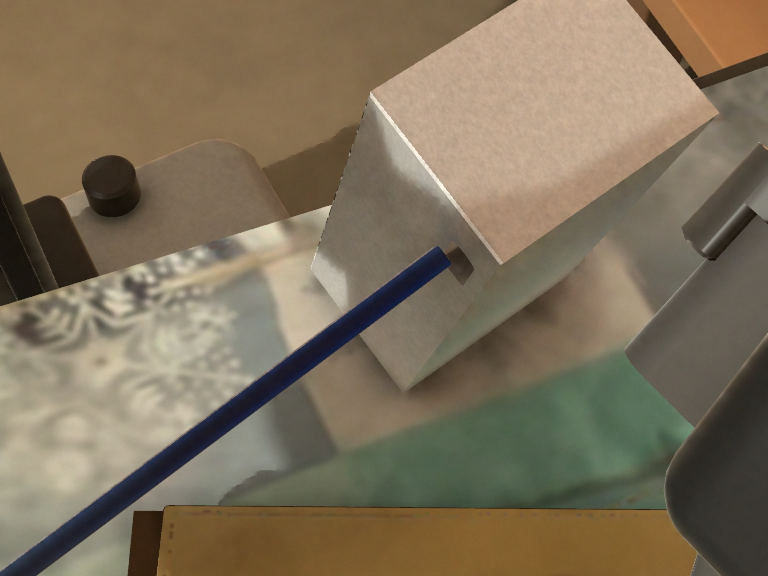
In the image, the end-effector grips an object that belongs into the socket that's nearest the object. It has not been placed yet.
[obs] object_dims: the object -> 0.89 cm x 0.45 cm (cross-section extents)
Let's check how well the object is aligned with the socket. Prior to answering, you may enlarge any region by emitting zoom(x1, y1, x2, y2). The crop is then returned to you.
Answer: zoom(320, 200, 550, 430)
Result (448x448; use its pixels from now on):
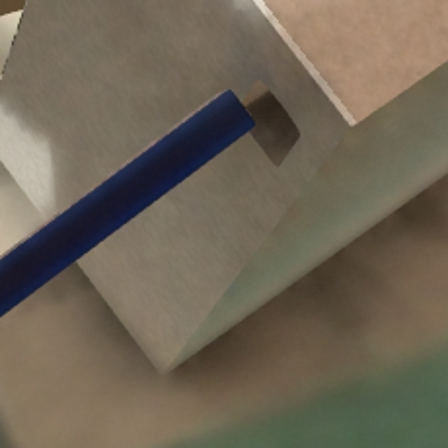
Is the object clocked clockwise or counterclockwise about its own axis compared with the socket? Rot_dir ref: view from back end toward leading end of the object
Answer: Clockwise
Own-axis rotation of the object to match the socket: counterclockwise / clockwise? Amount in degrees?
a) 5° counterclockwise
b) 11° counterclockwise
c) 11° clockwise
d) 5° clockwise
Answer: b
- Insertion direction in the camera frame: [0.79, -0.53, 0.31]
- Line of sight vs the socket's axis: 69°
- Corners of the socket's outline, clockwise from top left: [258, 75], [303, 132], [277, 169], [234, 113]
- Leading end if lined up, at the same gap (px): [244, 139]
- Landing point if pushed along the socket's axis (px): [262, 91]
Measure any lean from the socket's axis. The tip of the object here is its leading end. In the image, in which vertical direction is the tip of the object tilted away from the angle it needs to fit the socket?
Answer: Up
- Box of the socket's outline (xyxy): [234, 75, 303, 169]
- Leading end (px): [238, 108]
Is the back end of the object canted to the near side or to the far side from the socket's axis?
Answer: Far side
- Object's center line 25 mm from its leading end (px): [33, 261]
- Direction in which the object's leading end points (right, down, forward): [0.80, -0.60, 0.09]
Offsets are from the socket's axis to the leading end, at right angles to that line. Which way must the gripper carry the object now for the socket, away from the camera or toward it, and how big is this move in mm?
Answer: Away from the camera, 3 mm.
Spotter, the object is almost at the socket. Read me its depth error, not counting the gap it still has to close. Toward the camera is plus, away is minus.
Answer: +3 mm
